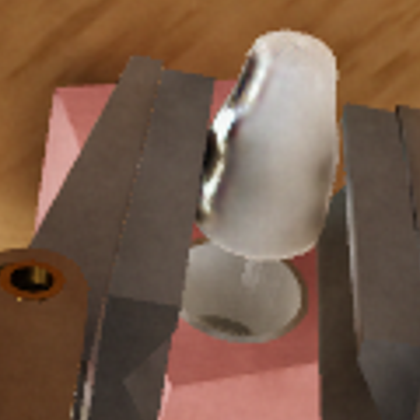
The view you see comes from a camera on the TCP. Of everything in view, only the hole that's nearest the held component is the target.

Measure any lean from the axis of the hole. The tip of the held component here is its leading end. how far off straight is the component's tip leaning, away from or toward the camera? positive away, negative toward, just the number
-6.2°
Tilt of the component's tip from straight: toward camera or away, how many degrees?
Toward, 6.2°
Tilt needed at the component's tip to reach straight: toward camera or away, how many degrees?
Away, 6.2°
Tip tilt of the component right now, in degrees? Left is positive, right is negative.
-1.7°
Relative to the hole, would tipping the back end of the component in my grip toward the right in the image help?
Yes
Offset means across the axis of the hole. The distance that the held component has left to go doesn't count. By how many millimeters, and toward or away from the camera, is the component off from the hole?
3.3 mm toward the camera.
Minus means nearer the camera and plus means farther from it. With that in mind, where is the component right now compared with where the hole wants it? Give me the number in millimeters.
-3.3 mm
